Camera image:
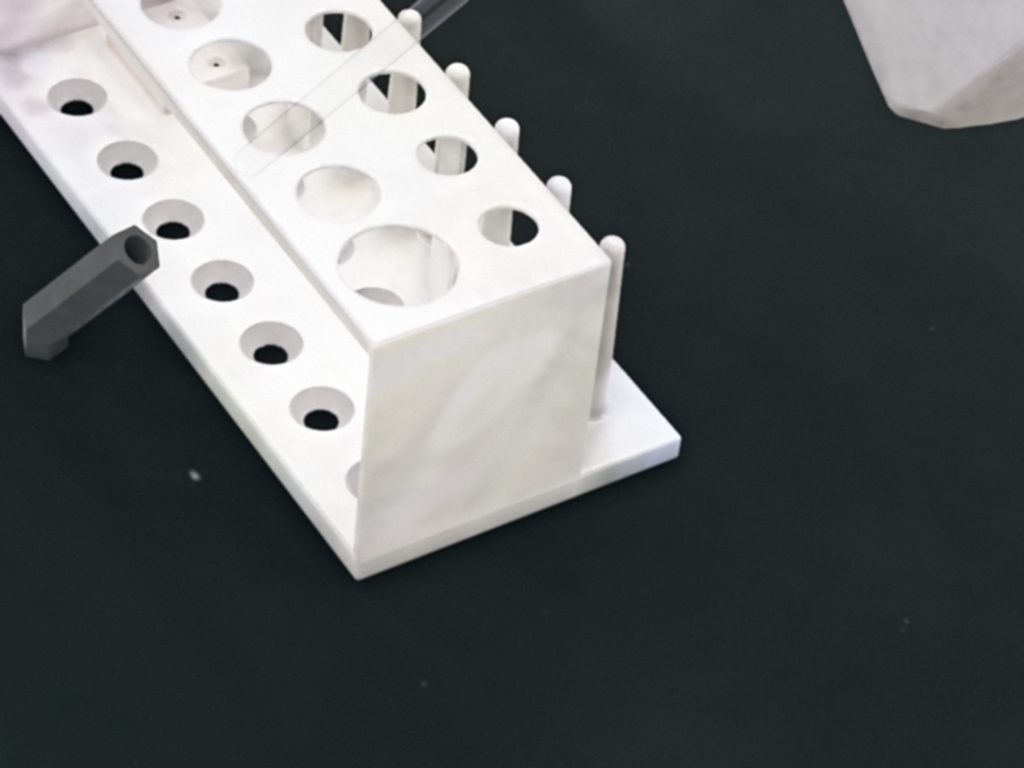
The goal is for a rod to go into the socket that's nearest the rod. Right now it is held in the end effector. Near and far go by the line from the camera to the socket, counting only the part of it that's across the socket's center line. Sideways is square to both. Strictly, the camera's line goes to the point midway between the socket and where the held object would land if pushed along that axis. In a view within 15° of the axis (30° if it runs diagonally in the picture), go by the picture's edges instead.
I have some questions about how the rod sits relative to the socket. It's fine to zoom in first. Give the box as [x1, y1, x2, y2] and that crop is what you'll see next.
[80, 70, 330, 320]
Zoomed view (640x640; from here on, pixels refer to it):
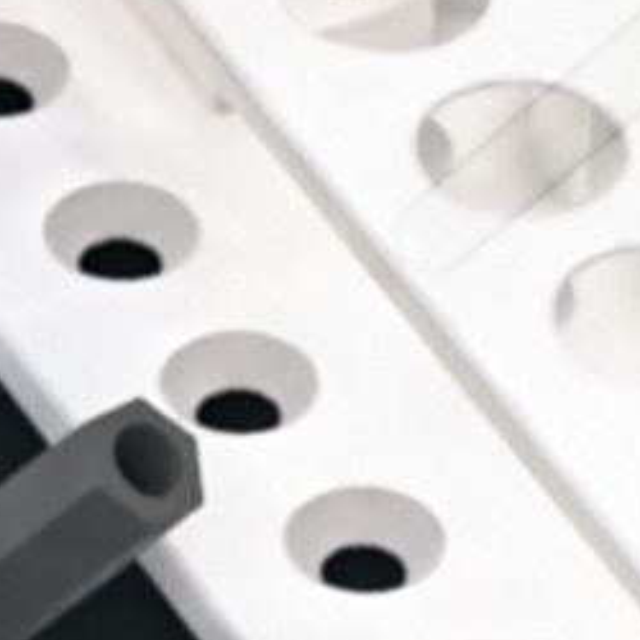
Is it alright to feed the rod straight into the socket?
Yes. It's lined up and straight, so guide it straight in.
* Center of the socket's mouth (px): (148, 460)
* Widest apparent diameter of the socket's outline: 83 px
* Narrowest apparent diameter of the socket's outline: 61 px
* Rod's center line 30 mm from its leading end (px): (576, 116)
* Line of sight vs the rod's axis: 43°
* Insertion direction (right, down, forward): [-0.60, 0.38, 0.71]
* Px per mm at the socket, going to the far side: 7.2
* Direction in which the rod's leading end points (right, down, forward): [-0.57, 0.39, 0.72]
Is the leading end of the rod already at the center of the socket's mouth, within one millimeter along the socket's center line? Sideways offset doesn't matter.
No
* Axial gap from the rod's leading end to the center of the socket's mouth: 51.1 mm
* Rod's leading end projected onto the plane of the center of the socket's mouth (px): (147, 456)
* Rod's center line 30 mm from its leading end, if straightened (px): (584, 121)
